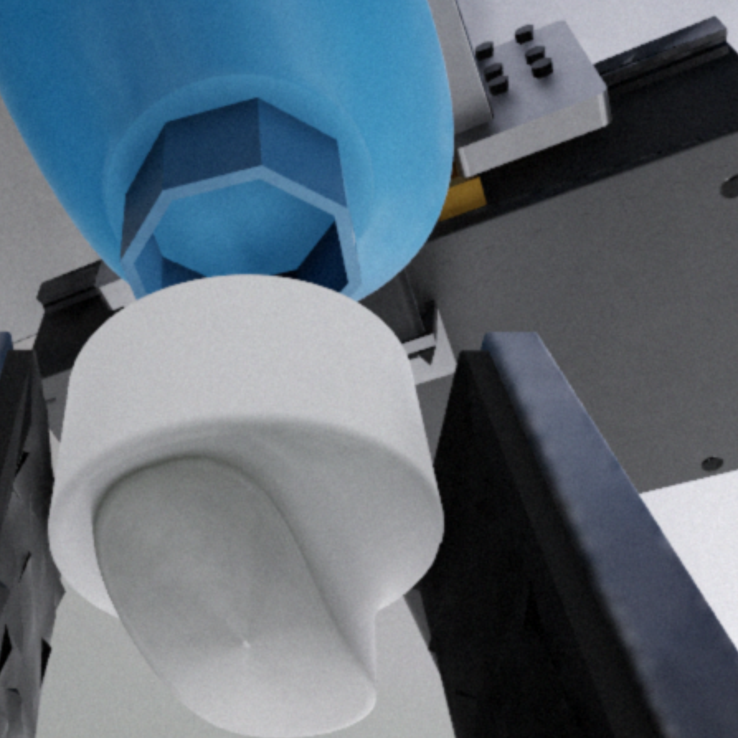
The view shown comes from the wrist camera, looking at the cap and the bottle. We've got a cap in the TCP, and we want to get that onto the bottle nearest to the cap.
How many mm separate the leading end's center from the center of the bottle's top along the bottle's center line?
22.8 mm

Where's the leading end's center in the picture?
(239, 407)

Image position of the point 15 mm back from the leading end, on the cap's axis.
(243, 544)

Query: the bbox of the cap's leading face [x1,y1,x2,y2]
[68, 275, 412, 506]

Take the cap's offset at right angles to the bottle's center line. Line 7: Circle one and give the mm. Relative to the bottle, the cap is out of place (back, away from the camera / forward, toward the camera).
Forward, toward the camera, 3.0 mm

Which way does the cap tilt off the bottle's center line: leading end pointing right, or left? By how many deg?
0 degrees

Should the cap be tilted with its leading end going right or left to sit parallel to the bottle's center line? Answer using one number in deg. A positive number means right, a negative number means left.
0

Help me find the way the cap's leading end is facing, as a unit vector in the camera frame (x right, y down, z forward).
[0.01, -0.81, 0.59]

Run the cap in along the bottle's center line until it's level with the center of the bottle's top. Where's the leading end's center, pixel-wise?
(234, 251)

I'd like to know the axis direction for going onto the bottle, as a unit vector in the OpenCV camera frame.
[0.01, -0.79, 0.61]

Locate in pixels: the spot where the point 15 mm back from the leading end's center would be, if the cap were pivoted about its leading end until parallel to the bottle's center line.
(243, 541)

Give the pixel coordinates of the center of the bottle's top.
(242, 273)

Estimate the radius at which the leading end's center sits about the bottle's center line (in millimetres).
3.0
